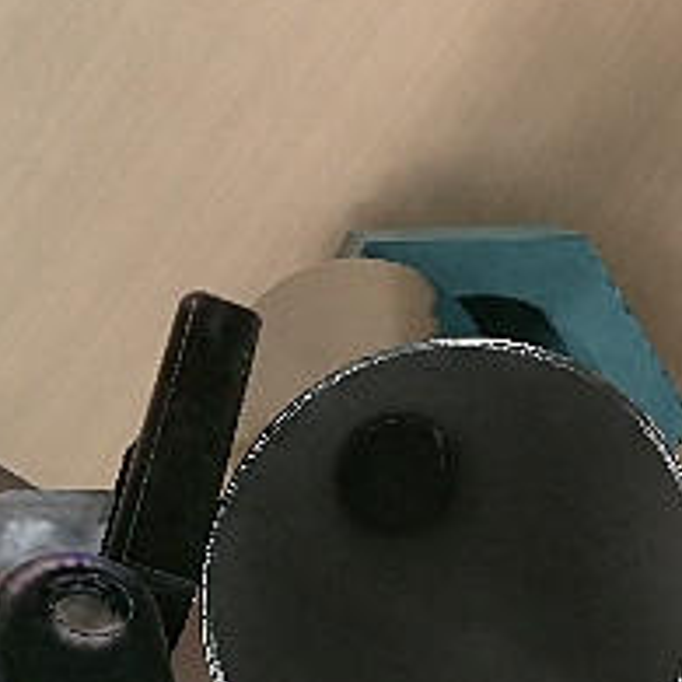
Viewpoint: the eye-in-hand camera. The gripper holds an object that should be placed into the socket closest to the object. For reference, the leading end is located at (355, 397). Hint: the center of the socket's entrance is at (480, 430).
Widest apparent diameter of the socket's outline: 273 px
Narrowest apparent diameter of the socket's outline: 263 px
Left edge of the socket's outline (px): (344, 434)
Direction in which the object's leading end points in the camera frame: [-0.16, -0.05, 0.99]
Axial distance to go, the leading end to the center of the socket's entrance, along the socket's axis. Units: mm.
Can't tell exactly when looking along the axis: about 0 to 13 mm. A side view would settle it.
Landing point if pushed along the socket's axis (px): (350, 389)
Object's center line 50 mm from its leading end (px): (387, 457)
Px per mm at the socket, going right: 6.0
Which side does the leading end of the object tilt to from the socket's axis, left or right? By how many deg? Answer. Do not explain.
0°
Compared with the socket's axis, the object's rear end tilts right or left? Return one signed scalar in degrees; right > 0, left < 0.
0
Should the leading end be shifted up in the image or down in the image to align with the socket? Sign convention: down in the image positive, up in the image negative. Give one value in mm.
7
